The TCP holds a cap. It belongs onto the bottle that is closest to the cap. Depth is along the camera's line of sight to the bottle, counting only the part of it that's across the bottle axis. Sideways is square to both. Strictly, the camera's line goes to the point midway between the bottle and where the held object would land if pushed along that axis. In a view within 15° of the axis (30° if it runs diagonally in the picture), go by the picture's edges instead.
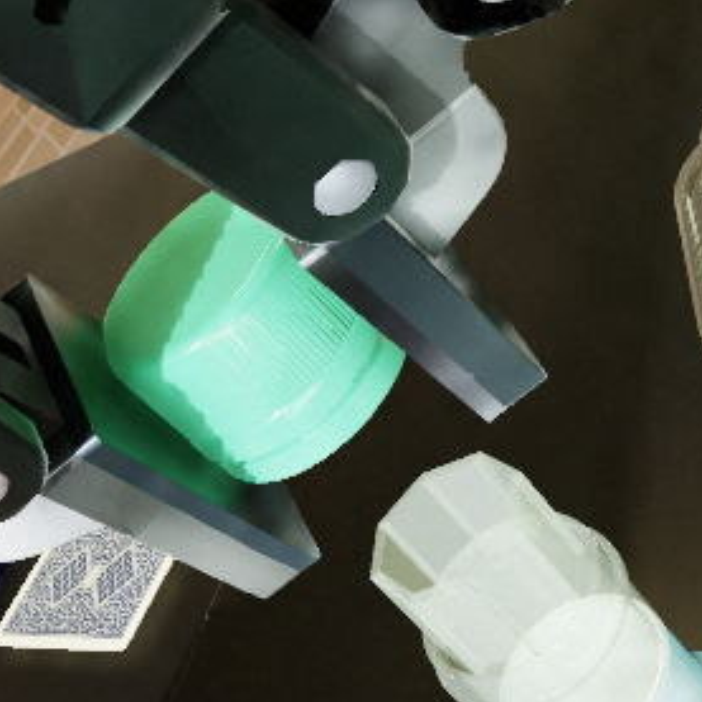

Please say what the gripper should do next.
Tilt the cap's upper end 3.4 deg right, pivoting on its lower end. Move the cap 2 mm to the far side. Then slide it straight on.
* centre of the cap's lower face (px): [312, 380]
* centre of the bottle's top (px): [444, 525]
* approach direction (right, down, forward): [0.59, 0.65, 0.48]
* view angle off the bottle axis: 52.3 deg
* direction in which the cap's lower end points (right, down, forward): [0.63, 0.60, 0.50]
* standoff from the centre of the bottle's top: 26 mm
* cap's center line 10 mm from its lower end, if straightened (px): [252, 315]
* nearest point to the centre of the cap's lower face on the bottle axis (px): [305, 375]
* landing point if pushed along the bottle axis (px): [452, 531]
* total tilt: 3.7 deg
